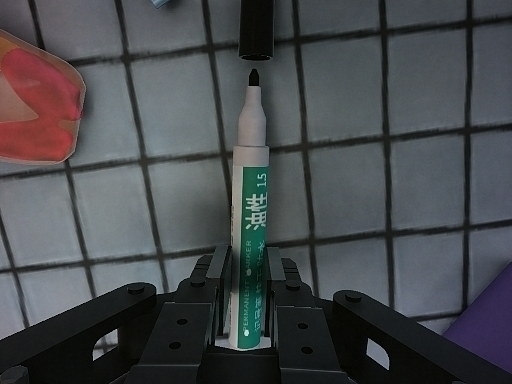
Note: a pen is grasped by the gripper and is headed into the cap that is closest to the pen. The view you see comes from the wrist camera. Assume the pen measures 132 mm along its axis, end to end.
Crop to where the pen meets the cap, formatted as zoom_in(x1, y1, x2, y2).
zoom_in(170, 0, 300, 130)
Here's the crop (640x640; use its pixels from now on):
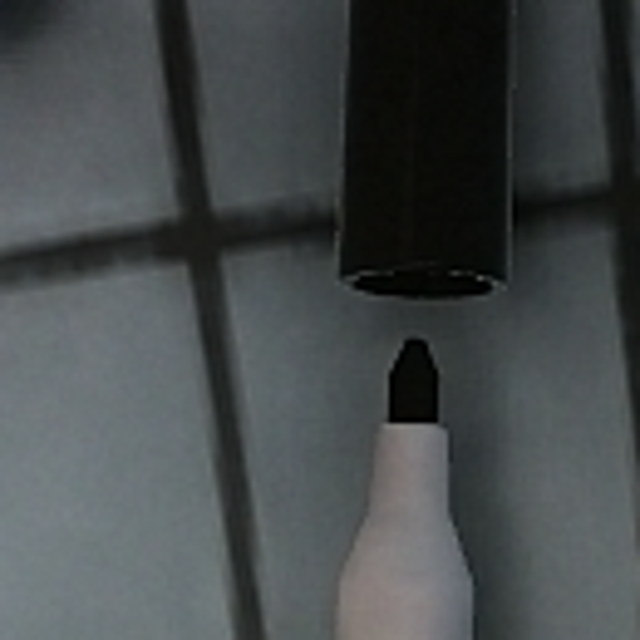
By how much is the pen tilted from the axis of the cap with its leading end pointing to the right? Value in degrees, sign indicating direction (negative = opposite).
1
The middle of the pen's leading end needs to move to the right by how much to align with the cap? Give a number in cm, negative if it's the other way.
0.0
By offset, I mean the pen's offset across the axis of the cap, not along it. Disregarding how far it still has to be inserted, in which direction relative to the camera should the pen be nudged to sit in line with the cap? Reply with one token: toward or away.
away
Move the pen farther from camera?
Yes
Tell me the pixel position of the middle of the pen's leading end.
[415, 339]
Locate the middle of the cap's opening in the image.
[422, 285]
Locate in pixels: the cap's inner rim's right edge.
[491, 287]
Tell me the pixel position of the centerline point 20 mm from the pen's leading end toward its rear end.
[406, 584]
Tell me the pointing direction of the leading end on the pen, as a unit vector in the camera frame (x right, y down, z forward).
[0.04, -0.98, -0.18]
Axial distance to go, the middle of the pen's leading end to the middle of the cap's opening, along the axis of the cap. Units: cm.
0.6 cm
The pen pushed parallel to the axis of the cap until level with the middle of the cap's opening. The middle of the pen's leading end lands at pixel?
[417, 268]
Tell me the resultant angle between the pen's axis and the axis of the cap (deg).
1°
